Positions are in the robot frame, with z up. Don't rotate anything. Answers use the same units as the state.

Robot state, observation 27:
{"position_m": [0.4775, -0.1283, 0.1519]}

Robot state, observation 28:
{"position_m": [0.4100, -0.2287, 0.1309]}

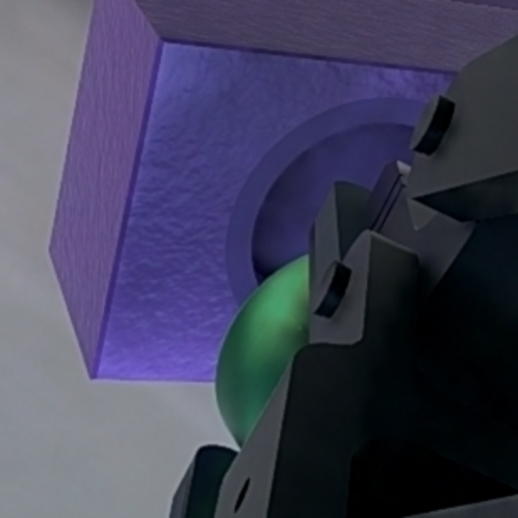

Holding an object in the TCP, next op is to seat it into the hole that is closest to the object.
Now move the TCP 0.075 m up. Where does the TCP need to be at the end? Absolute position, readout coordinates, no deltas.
[0.4100, -0.2287, 0.2059]
